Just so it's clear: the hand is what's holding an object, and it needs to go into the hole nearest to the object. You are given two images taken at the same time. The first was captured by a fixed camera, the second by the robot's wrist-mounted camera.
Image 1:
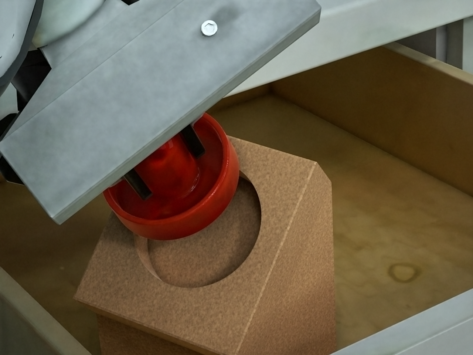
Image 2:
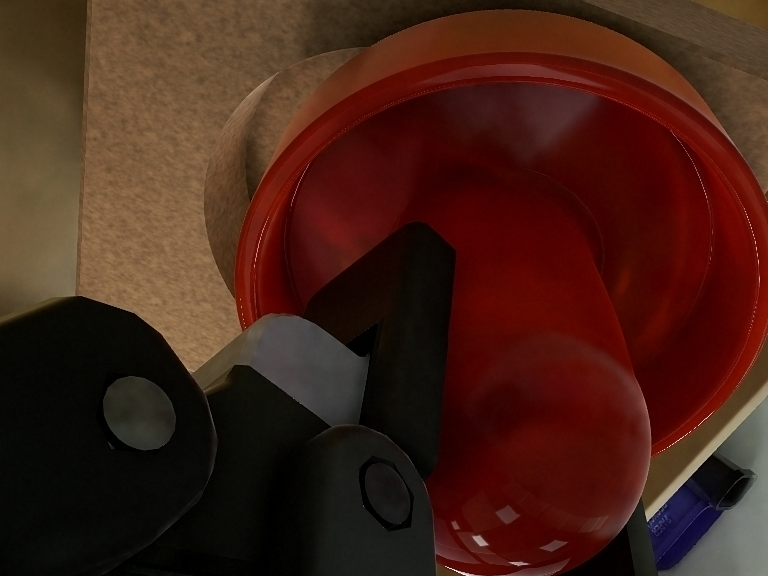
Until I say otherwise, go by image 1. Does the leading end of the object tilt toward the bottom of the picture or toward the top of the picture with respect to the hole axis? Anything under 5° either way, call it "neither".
Down
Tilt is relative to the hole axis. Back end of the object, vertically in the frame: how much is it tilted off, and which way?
8°, up
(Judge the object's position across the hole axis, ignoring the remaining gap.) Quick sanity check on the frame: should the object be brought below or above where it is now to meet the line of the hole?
Below
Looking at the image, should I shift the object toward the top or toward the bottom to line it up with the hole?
Shift it toward the bottom of the image.
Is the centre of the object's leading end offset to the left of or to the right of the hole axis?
Left
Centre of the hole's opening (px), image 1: [196, 222]
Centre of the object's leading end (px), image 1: [175, 180]
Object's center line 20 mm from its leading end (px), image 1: [163, 163]
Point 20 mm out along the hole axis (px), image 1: [183, 210]
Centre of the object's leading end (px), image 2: [490, 246]
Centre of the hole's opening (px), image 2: [389, 249]
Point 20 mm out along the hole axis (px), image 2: [362, 308]
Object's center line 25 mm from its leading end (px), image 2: [495, 343]
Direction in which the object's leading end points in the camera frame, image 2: [0.09, -0.57, 0.82]
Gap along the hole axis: 12.6 mm
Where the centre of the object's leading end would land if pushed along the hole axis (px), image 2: [498, 211]
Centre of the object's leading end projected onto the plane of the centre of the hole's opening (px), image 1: [183, 188]
